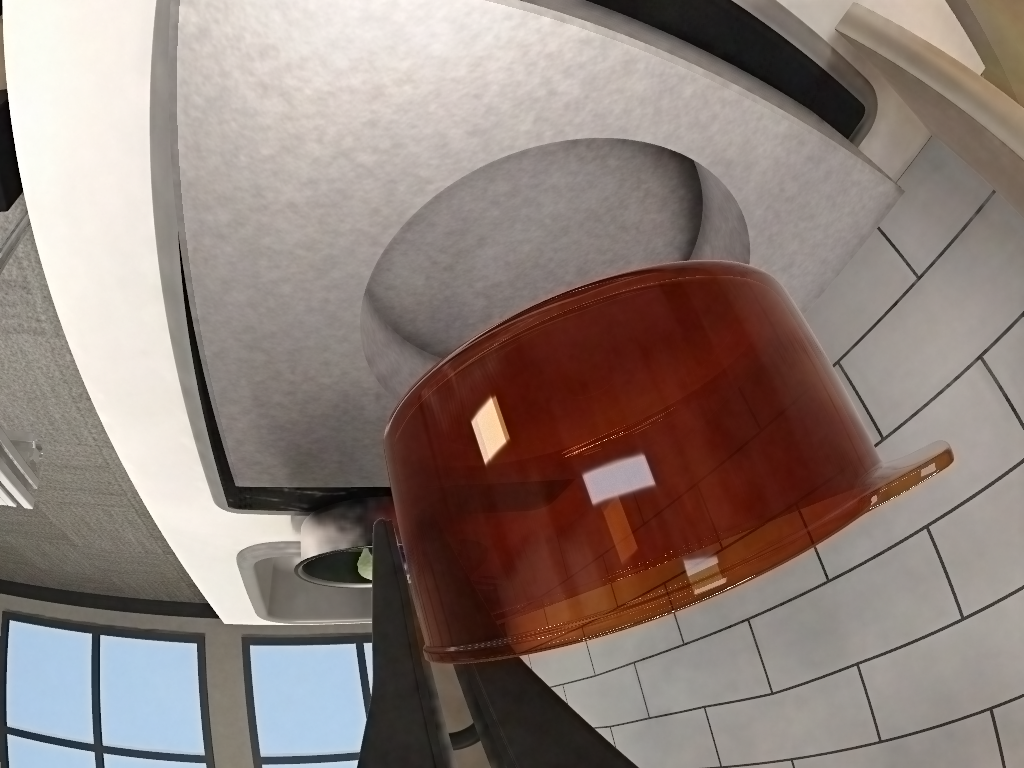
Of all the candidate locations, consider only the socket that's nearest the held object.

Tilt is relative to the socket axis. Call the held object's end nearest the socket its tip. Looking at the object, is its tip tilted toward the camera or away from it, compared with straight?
toward
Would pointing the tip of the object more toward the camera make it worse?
Yes
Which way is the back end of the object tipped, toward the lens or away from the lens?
Away from the lens
